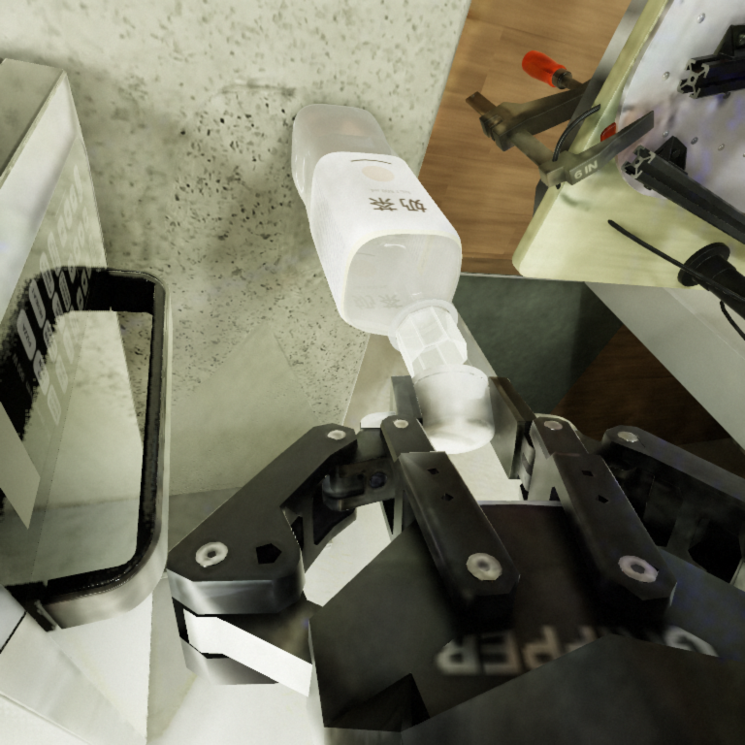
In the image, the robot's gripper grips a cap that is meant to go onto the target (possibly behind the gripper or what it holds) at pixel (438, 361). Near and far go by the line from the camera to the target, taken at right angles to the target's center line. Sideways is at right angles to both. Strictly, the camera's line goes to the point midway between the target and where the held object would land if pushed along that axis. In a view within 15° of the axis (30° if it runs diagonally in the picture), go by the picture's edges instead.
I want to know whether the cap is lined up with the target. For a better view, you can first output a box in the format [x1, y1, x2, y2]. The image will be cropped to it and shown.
[340, 290, 520, 470]
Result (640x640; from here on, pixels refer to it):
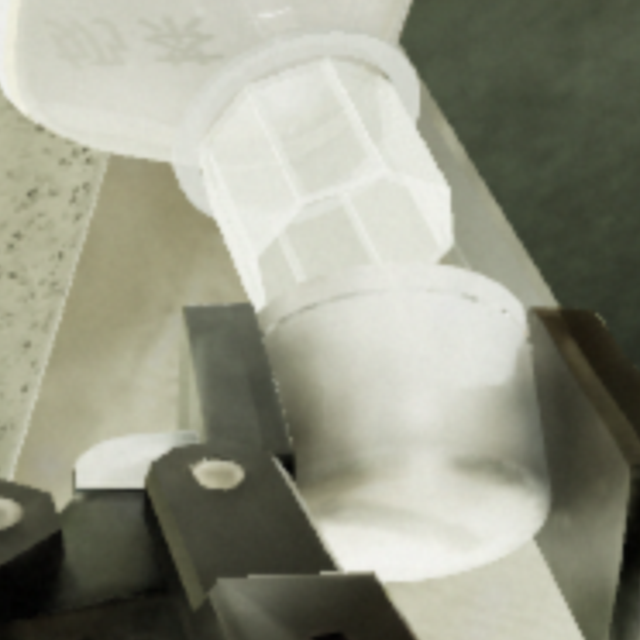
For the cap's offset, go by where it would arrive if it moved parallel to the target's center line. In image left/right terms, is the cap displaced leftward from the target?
Yes
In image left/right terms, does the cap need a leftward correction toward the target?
No
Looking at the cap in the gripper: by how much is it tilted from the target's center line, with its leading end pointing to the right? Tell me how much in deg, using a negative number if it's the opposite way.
18
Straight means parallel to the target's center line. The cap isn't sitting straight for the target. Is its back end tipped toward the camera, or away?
Away
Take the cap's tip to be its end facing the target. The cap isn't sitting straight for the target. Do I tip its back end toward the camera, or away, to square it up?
Toward
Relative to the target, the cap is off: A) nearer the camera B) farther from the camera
A
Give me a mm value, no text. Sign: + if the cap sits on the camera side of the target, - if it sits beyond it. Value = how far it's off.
2.4
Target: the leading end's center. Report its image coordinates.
(382, 337)
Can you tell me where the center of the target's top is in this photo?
(352, 252)
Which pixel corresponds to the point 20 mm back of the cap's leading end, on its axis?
(398, 507)
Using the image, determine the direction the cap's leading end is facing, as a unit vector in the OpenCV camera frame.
[0.01, -0.85, 0.52]
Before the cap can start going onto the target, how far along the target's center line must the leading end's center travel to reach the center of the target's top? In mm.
13.9 mm
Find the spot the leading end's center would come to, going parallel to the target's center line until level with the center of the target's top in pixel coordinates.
(337, 246)
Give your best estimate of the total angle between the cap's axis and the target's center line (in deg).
18°
